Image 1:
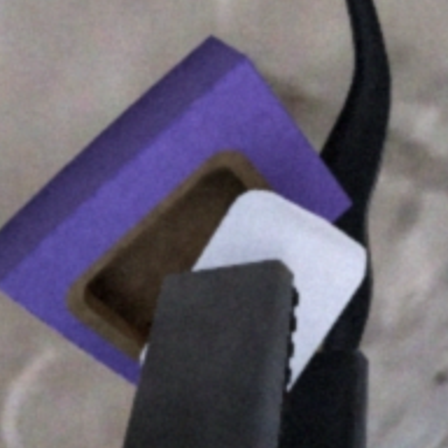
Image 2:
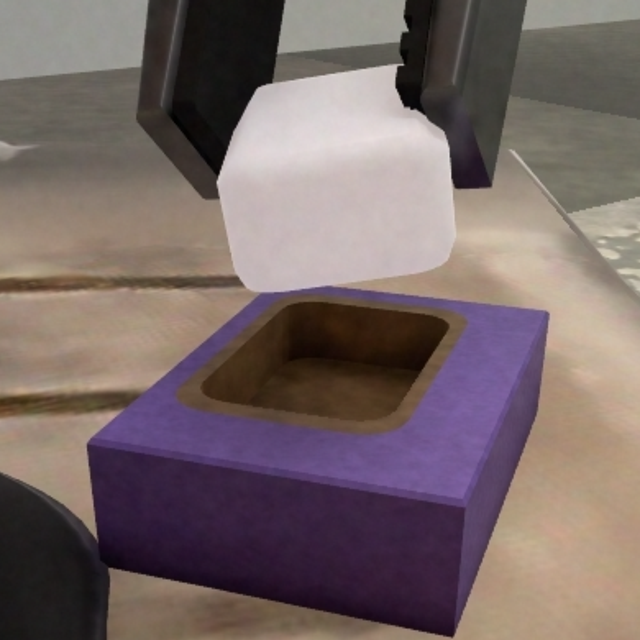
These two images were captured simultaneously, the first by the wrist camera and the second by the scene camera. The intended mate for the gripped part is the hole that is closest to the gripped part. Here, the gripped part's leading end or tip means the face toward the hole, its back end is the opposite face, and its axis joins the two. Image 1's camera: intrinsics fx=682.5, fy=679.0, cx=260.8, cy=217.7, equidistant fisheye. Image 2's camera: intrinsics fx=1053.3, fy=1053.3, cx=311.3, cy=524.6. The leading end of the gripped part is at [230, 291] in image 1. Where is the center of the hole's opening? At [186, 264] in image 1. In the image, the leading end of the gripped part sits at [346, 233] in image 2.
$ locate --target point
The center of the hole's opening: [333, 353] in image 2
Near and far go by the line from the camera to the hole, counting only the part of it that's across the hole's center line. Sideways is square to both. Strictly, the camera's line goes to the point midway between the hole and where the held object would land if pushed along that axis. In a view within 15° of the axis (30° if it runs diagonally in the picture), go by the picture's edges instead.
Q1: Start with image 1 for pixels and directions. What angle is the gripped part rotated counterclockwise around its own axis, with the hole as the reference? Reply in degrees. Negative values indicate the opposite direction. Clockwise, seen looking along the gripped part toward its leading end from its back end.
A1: 17

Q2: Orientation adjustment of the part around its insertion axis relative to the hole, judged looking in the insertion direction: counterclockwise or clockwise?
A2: clockwise

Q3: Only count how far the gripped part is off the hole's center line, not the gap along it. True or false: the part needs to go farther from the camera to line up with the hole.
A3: True

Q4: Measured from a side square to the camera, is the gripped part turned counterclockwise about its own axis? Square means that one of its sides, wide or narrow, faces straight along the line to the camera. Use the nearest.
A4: Yes

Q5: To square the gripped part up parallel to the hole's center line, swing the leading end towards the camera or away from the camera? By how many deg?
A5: 7° away

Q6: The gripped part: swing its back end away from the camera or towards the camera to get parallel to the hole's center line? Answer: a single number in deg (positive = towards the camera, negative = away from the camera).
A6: 7

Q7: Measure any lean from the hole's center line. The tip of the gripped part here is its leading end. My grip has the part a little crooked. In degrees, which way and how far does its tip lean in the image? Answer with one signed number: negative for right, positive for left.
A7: 7°

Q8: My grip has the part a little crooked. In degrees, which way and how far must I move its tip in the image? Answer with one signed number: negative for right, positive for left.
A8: -7°
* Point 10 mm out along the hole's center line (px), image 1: [204, 290]
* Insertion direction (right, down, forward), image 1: [-0.44, -0.46, 0.77]
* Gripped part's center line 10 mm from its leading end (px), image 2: [336, 154]
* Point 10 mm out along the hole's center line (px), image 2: [334, 285]
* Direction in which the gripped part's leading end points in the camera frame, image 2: [0.15, 0.82, 0.56]
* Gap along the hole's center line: 19 mm
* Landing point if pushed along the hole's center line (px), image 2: [344, 367]
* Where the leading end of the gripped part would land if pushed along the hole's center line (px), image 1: [193, 242]
